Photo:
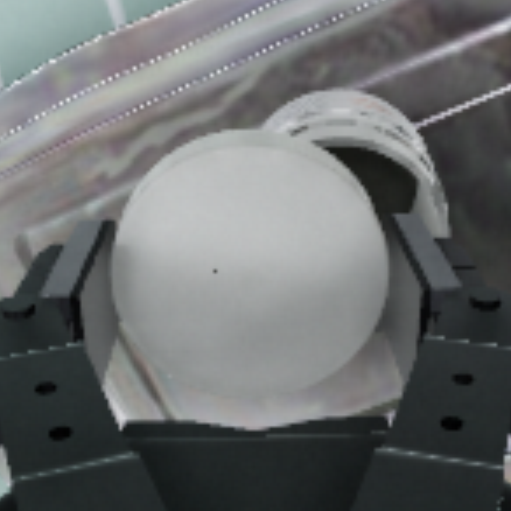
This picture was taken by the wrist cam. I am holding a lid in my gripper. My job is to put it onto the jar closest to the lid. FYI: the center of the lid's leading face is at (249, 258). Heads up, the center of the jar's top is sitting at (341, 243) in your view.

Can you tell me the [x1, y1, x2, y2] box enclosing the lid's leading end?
[117, 129, 381, 370]
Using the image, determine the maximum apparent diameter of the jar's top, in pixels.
218 px
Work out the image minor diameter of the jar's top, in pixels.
199 px
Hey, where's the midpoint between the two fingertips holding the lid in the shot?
(250, 269)
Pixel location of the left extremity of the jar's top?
(231, 234)
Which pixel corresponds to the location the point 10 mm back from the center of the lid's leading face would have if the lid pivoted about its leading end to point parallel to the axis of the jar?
(244, 279)
